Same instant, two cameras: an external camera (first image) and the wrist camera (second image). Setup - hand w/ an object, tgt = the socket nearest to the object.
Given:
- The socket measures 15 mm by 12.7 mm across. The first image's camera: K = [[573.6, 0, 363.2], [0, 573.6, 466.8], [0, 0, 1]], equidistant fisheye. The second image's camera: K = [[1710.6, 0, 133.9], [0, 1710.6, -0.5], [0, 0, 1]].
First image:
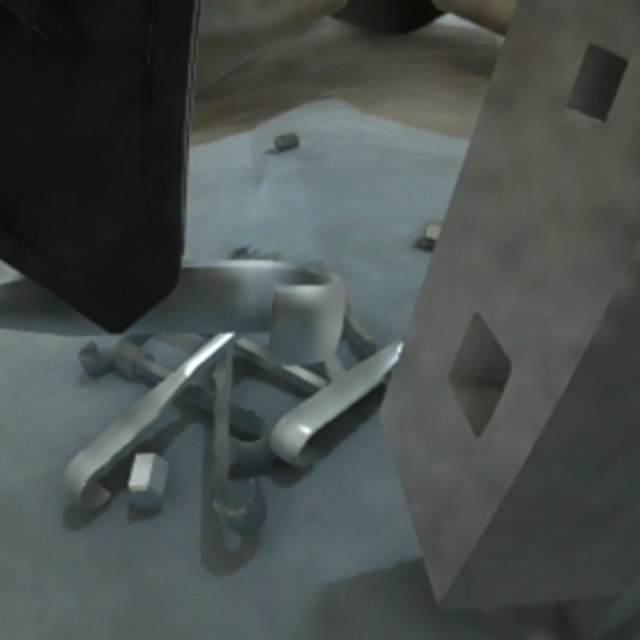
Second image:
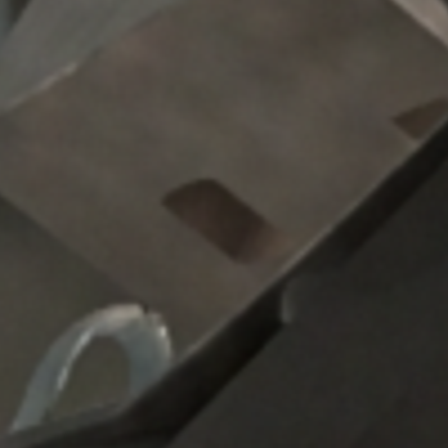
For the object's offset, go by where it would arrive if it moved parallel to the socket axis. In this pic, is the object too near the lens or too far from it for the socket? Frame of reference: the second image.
Too near
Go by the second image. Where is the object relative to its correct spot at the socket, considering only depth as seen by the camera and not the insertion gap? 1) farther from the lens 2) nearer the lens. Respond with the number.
2
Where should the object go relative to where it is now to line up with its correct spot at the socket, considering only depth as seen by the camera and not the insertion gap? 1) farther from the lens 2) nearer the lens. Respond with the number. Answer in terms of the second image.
1
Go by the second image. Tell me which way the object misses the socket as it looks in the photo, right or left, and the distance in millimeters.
Left, 4.6 millimeters
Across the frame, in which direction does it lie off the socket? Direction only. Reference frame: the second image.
left
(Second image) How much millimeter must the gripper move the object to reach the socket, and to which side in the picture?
4.6 mm to the right
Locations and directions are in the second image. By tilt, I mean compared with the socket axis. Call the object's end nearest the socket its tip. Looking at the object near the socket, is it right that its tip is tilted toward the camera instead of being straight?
Yes
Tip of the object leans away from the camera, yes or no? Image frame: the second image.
No
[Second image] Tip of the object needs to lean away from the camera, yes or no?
Yes
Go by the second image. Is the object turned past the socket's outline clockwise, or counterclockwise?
counterclockwise
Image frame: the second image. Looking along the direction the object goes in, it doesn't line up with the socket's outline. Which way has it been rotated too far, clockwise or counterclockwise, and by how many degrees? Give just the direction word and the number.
counterclockwise 9
